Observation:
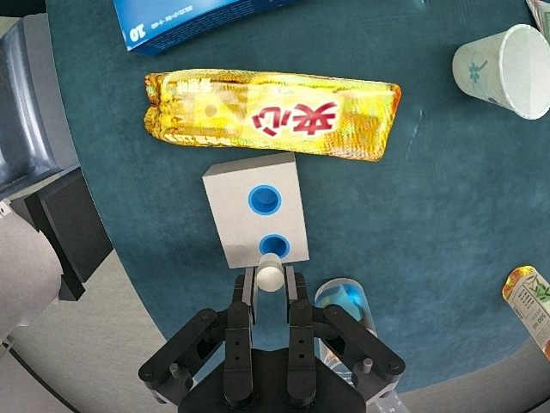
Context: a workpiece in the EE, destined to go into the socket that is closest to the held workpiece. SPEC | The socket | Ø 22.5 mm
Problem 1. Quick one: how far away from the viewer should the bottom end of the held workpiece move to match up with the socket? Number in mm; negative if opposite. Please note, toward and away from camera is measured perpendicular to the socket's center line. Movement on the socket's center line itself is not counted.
6

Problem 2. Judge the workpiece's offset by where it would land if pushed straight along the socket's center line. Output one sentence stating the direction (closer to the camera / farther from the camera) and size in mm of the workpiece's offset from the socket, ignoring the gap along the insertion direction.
The workpiece is 6 mm closer to the camera.

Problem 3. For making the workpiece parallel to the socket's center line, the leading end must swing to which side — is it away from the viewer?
no
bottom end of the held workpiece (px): (270,261)
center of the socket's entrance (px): (274,247)
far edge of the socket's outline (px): (273,257)
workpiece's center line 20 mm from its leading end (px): (270,273)
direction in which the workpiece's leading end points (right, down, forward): [-0.01, -0.25, 0.97]
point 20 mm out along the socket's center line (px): (273,260)
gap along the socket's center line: 31 mm
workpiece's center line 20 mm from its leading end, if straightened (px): (268,277)
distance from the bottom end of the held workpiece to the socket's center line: 7 mm
